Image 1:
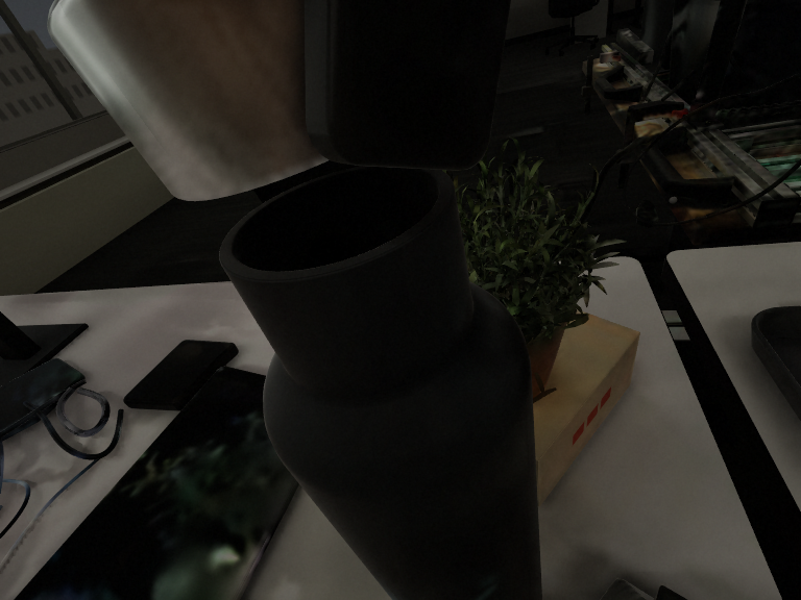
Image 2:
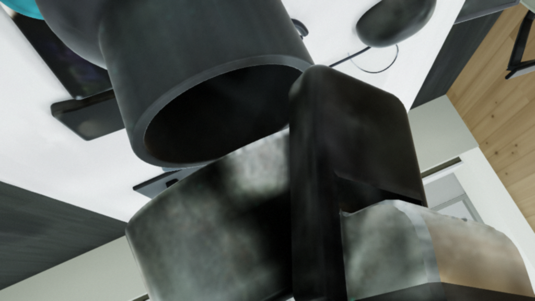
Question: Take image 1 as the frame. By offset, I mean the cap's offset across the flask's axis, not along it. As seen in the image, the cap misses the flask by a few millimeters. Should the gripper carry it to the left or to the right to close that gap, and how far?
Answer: To the left, 3.8 mm

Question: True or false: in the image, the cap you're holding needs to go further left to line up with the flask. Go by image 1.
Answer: True

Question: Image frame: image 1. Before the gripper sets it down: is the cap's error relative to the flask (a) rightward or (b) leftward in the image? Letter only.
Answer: a

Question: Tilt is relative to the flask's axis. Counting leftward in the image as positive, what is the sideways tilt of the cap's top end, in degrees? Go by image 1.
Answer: 6.6°

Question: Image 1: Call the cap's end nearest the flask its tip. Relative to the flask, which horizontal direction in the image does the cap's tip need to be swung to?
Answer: Left

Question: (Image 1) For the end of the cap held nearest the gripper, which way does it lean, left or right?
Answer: left
